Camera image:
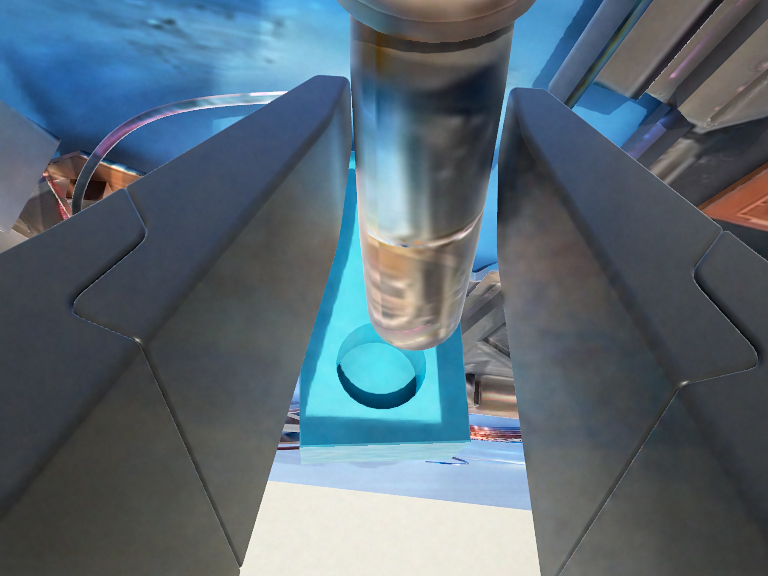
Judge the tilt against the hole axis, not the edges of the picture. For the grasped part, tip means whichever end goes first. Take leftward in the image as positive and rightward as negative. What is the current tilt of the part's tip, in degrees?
-6.8°
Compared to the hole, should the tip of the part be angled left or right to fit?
Left.
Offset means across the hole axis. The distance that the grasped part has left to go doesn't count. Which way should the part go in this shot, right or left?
It should go left.
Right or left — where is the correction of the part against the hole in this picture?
Left
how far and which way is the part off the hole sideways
2.5 mm right
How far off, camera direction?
3.4 mm too far from the camera.
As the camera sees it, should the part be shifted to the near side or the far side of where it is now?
the near side
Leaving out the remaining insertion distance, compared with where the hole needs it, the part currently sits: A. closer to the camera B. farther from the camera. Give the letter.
B
